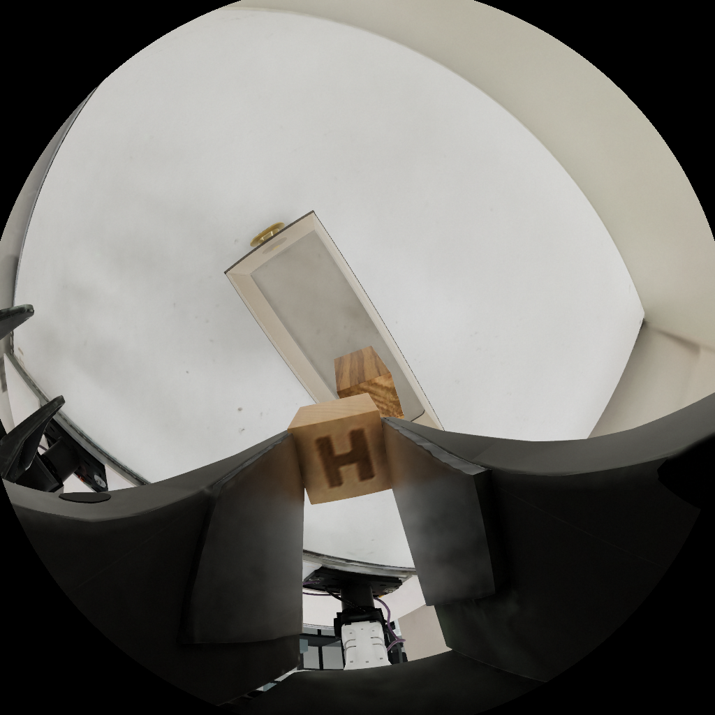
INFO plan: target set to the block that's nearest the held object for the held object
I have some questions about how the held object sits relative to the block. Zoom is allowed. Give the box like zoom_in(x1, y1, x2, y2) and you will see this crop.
zoom_in(210, 290, 470, 550)
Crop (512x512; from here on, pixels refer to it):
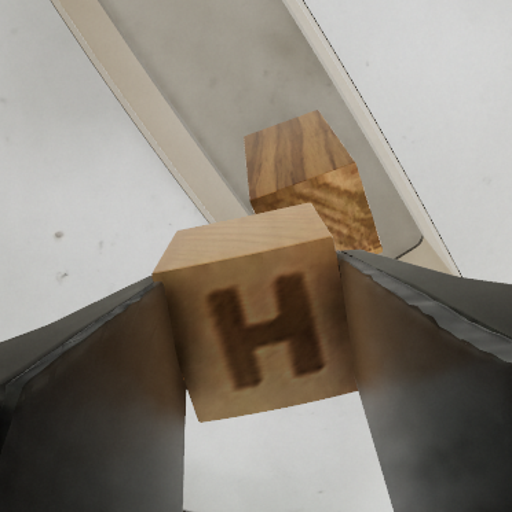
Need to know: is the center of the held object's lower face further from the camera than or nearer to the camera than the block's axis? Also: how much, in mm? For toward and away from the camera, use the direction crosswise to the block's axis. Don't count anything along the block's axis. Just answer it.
Nearer, 4.6 mm
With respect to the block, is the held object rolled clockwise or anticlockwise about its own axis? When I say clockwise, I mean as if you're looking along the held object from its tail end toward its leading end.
Clockwise
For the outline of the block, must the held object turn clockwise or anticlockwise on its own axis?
Anticlockwise
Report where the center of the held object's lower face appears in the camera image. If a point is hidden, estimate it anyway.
(258, 280)
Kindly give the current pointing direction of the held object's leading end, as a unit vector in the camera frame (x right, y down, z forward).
[-0.08, -0.05, 1.00]
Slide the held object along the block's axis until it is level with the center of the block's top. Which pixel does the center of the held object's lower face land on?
(252, 228)
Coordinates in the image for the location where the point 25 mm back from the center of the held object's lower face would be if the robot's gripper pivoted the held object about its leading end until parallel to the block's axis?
(266, 354)
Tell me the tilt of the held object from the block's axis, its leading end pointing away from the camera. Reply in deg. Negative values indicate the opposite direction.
14
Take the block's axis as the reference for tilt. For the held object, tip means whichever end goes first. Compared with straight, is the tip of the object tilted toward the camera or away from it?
The tip is tilted 14° away from the camera.
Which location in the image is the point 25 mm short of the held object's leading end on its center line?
(260, 327)
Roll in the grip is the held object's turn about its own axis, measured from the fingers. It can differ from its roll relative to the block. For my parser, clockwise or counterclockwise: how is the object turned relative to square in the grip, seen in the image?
counterclockwise
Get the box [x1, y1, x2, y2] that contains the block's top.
[248, 161, 384, 288]
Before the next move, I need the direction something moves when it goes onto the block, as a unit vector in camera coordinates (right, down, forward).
[-0.11, -0.28, 0.95]
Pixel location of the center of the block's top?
(319, 228)
